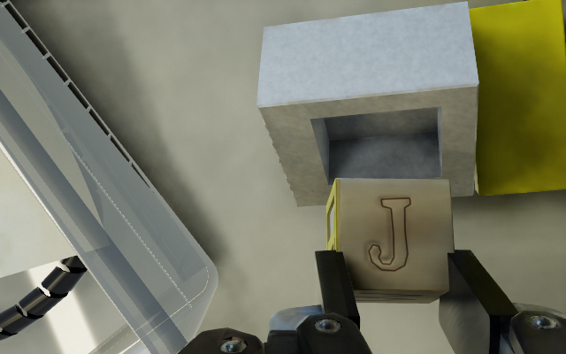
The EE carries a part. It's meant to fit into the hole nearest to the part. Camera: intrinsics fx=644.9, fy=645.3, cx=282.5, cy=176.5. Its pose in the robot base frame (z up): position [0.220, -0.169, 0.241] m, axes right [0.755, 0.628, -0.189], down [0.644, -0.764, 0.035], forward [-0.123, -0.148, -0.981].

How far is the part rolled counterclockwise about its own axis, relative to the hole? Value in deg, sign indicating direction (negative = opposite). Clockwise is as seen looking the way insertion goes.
-13

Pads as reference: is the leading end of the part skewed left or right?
Right

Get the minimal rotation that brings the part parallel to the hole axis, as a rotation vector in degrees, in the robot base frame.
[-11, -10, 1]

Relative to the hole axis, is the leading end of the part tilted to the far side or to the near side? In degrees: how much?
15° to the near side

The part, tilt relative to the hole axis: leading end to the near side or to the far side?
Near side

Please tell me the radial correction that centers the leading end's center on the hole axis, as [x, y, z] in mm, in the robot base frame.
[-1.6, 0.9, 2.6]

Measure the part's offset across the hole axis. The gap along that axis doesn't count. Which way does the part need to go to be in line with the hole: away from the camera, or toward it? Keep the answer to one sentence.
It needs to go toward the camera.

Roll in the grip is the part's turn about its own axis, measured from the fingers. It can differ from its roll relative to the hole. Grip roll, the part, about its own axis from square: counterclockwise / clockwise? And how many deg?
1° counterclockwise

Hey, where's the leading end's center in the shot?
(383, 193)

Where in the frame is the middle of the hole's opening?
(379, 149)

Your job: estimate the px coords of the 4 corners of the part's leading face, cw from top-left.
(333, 177), (450, 178), (426, 207), (326, 205)

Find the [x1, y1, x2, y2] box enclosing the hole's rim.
[308, 106, 443, 185]

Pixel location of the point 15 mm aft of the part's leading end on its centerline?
(385, 245)

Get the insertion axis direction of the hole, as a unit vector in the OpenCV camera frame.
[0.05, -0.85, 0.53]

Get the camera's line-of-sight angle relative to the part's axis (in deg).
74

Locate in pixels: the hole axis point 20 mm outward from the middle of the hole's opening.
(381, 209)

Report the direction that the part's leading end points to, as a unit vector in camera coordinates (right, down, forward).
[0.01, -0.95, 0.30]

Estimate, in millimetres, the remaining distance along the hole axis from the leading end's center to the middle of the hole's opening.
13 mm

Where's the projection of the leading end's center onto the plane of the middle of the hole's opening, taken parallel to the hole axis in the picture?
(382, 155)

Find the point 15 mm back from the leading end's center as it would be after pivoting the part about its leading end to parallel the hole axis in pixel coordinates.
(385, 240)
